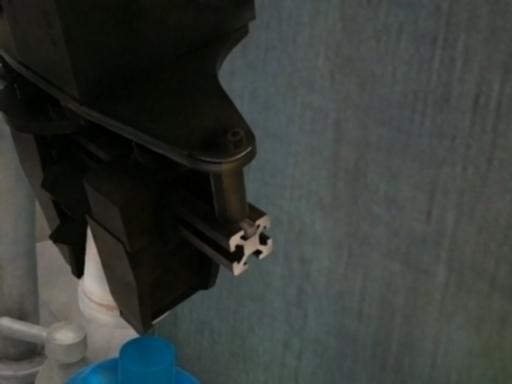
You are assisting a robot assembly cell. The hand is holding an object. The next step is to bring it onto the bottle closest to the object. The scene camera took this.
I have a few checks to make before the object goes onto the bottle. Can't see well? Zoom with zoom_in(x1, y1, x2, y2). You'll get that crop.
zoom_in(50, 214, 220, 384)
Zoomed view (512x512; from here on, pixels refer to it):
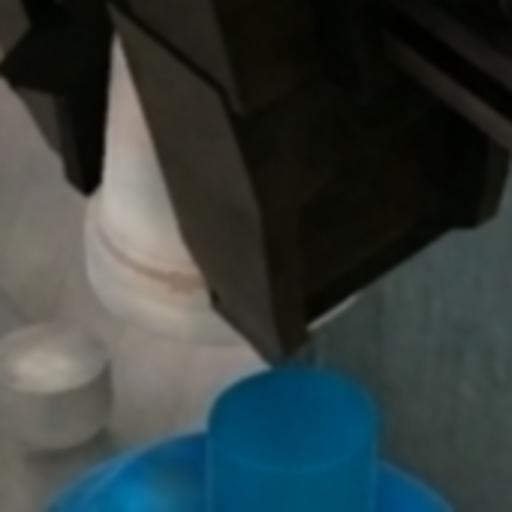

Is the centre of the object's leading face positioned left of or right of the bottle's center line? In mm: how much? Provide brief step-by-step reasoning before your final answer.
Bottom at (231, 260), bottle at (292, 414)
Gap along the axis ≈ 16.1 mm
Pushed straight on, it lands at (228, 408)
Its miss has a component of 64.9 px left
Scale that way ≈ 11.05 px/mm
Offset = 64.9 / 11.05 = 5.9 mm
Answer: Left, 5.9 mm

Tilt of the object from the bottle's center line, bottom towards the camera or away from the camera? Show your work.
Bottom at (231, 260)
10 mm back along its center line: (230, 167)
If it were straight, that would be at (233, 164)
The difference has a component of 3.7 px towards the camera
At about 6.08 px/mm, that's 3.7 / 6.08 = 0.6 mm
Its top leans asin(0.6 / 10) = 3° that way, so its bottom points away from the camera
Answer: Away

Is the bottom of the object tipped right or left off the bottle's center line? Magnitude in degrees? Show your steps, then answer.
Bottom at (231, 260)
10 mm back along its center line: (230, 167)
If it were straight, that would be at (233, 164)
The difference has a component of 3.0 px left
At about 11.69 px/mm, that's 3.0 / 11.69 = 0.3 mm
Its top leans asin(0.3 / 10) = 2° that way, so its bottom points right
Answer: Right, 2°

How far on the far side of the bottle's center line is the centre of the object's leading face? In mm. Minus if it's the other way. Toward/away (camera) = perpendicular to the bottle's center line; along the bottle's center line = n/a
1.0

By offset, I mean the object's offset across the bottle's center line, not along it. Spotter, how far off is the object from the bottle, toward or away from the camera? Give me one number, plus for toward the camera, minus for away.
-1.0 mm

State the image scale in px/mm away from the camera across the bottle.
6.8

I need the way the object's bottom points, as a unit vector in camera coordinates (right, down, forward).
[-0.07, 0.87, 0.49]

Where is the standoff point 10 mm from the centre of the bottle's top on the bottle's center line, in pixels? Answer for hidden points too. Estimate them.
(296, 324)

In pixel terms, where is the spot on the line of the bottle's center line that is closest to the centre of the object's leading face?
(298, 267)
